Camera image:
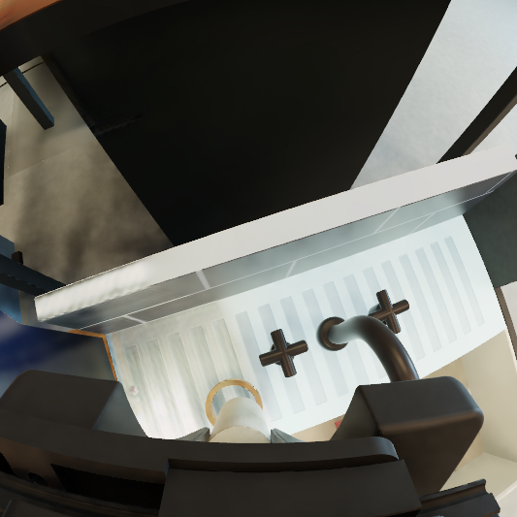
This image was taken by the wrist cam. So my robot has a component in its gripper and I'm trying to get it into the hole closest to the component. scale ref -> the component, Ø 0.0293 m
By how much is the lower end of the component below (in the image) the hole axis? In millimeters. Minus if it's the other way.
5
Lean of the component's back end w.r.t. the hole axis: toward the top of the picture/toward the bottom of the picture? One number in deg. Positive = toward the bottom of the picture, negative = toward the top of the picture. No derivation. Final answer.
1
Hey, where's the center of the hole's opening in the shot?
(233, 407)
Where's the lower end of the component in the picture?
(241, 418)
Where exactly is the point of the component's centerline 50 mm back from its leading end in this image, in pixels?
(240, 436)
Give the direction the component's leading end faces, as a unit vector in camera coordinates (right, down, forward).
[0.02, 0.27, 0.96]
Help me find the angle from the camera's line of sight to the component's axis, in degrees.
12°
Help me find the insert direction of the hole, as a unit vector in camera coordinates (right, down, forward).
[0.03, 0.28, 0.96]
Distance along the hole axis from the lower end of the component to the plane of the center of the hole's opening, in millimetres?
Can't tell exactly from nearly end-on: roughly 10 to 36 mm. A look from the side would settle it.
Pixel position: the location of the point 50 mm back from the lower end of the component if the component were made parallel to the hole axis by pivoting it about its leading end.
(240, 435)
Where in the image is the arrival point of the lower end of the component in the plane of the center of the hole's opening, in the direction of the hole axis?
(241, 413)
